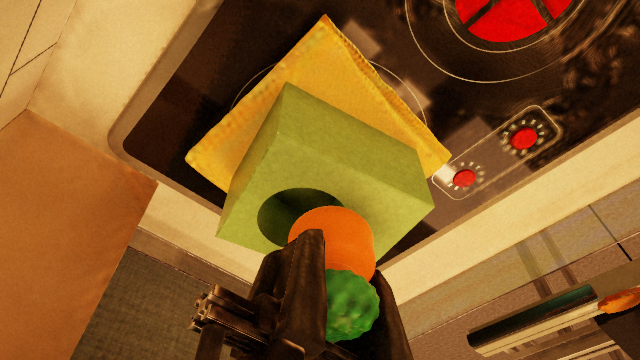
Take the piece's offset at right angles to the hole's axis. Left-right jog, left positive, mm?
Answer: 12.1 mm

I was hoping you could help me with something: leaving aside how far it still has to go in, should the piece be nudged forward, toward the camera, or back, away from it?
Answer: forward

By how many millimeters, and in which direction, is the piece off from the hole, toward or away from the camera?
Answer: 4.7 mm away from the camera

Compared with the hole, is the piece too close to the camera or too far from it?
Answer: Too far
